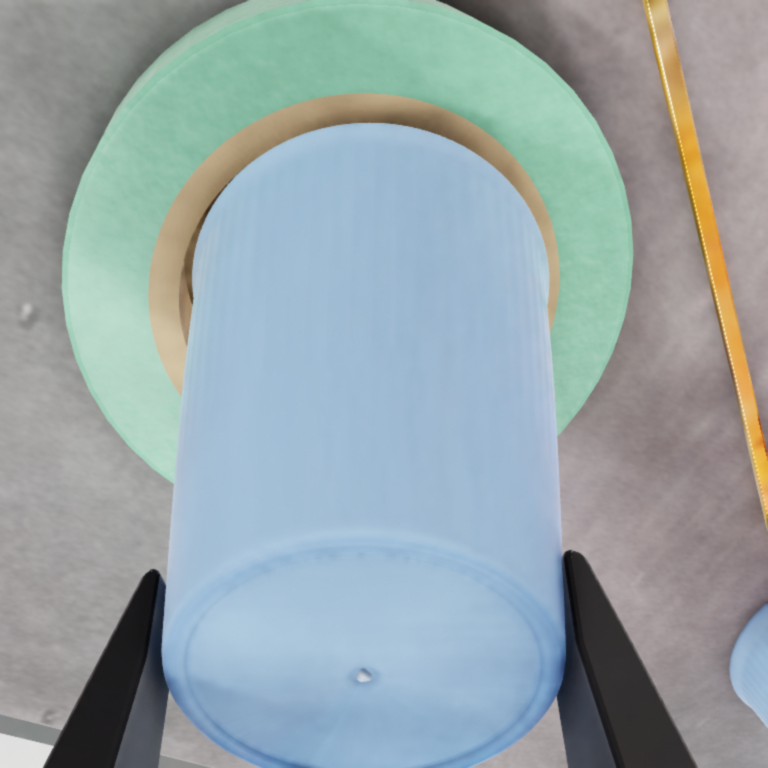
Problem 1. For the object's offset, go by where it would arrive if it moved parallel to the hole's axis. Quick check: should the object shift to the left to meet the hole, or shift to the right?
It should shift to the left.
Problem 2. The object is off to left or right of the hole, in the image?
Right
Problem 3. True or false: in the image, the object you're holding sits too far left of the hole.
False
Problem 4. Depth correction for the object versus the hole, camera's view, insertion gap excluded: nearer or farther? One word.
farther
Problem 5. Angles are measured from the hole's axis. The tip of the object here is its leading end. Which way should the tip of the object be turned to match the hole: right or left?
Left
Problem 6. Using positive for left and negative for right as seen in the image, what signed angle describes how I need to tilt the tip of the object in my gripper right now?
10°
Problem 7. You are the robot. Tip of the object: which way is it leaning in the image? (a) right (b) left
a
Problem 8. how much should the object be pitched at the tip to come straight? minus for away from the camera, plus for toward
-4°
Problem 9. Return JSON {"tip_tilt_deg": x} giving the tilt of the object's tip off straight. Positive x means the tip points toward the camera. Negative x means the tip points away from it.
{"tip_tilt_deg": 4}
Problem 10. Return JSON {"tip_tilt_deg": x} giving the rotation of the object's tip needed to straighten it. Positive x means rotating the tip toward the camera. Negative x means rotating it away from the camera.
{"tip_tilt_deg": -4}
